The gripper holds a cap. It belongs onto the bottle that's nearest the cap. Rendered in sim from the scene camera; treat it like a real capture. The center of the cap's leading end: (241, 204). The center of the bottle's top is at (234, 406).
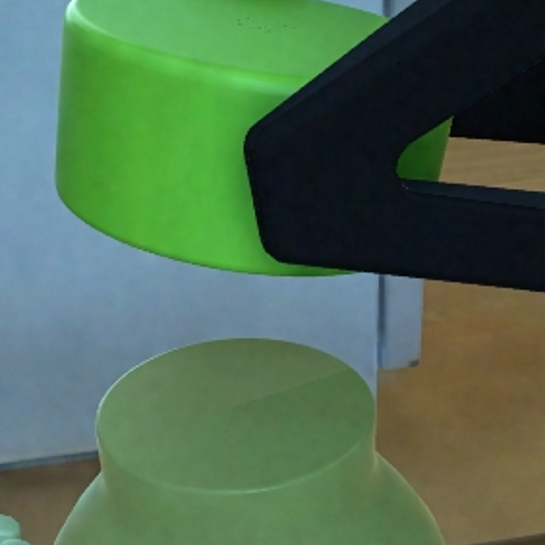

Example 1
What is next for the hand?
Swing the cap's top 11° left and 5° toward the camera, pivoting on its leading end. Shift the cap 2.7 mm left and 1.6 mm away from the camera. Then slide it straight on.
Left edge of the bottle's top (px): (93, 415)
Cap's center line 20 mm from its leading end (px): (263, 43)
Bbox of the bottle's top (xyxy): [94, 335, 375, 490]
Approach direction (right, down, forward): [0.06, 0.78, 0.63]
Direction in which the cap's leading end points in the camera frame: [-0.13, 0.82, 0.56]
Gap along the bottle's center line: 31.9 mm
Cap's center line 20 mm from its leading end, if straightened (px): (232, 45)
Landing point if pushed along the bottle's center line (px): (253, 411)
